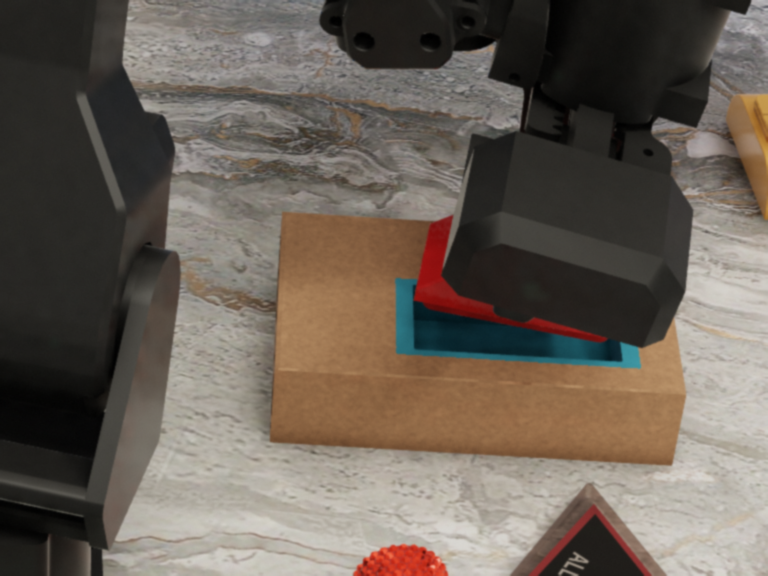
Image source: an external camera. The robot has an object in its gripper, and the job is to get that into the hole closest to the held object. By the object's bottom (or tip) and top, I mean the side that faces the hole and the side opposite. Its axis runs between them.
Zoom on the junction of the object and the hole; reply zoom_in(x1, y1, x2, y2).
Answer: zoom_in(280, 100, 690, 510)
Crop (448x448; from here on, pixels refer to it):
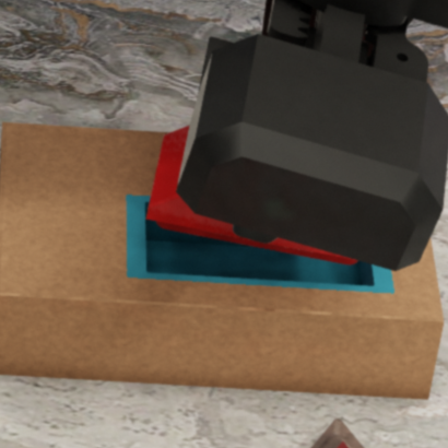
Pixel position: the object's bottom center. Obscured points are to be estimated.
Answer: (261, 216)
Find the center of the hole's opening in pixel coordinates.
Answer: (258, 243)
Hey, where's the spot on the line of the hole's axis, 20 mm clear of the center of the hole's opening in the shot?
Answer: (266, 188)
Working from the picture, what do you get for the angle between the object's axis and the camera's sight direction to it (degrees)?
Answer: 47 deg
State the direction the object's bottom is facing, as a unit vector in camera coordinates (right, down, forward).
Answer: [-0.12, 0.72, 0.68]
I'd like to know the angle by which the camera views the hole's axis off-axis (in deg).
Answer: 52 deg
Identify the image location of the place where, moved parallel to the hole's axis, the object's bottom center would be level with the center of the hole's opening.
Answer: (257, 243)
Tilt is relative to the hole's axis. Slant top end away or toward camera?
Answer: away
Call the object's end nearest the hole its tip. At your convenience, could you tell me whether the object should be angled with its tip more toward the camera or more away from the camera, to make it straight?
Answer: Toward
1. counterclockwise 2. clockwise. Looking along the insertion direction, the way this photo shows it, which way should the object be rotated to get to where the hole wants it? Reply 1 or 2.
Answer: 1
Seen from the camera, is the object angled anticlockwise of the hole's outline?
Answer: No
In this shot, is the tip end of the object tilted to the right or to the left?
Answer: It's tilted to the left.
